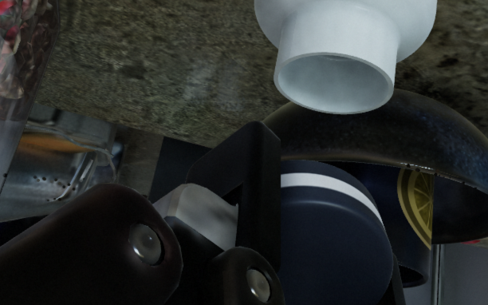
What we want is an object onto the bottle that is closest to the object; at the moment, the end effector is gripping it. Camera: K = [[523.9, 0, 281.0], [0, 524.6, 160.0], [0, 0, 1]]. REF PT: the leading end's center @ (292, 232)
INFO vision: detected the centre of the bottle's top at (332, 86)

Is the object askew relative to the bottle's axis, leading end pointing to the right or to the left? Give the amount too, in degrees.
11° left

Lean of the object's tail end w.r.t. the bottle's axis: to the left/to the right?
Right

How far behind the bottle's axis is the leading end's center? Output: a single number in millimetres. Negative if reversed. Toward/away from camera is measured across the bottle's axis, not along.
-5.3

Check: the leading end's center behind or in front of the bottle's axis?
In front

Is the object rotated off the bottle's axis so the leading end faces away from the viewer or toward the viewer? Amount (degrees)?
37° away

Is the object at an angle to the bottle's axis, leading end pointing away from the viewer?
Yes
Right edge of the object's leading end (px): (377, 235)
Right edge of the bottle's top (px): (392, 94)
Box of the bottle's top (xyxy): [274, 52, 393, 113]
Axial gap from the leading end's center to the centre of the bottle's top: 41.9 mm
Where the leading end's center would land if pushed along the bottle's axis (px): (316, 73)
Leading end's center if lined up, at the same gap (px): (311, 241)
